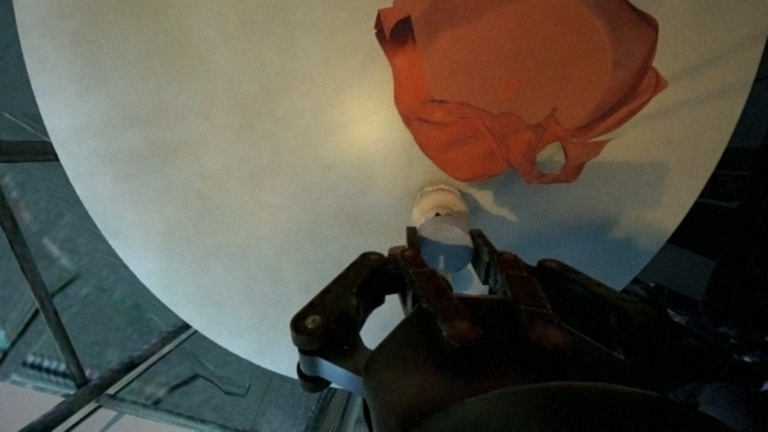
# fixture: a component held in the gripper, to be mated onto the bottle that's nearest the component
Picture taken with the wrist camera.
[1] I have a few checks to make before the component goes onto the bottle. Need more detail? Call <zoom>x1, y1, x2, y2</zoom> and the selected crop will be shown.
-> <zoom>390, 190, 490, 290</zoom>
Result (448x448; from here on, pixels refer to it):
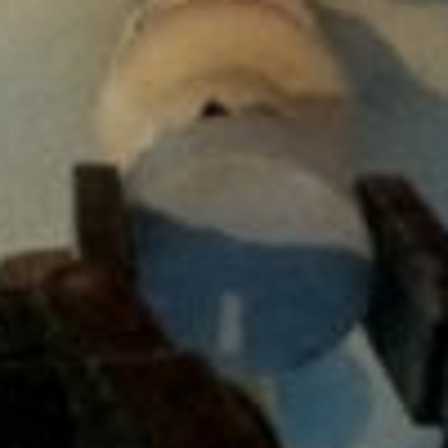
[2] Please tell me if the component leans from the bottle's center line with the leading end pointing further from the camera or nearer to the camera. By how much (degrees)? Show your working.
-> If it were straight, the component would be seen about 22° from end-on
It's seen about 30° from end-on
Its back end leans 30 - 22 = 8° further from the camera, so its leading end points nearer to the camera
=> nearer, 8 deg
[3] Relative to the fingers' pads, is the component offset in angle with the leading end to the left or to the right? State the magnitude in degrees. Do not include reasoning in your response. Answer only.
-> right, 6 deg
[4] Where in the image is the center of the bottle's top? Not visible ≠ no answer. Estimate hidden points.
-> (227, 170)
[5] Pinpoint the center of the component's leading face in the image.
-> (232, 223)
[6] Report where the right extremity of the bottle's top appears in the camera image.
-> (311, 164)
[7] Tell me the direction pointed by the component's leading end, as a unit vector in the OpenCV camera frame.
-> [0.16, -0.41, 0.90]
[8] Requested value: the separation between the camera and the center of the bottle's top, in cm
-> 21.0 cm
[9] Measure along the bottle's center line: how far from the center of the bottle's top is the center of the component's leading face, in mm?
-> Can't tell exactly from this far: probably 22 to 44 mm. A closer look would help.
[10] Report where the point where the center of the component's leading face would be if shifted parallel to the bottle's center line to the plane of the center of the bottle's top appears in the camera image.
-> (226, 159)
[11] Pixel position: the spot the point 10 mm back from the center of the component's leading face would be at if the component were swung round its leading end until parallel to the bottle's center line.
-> (235, 247)
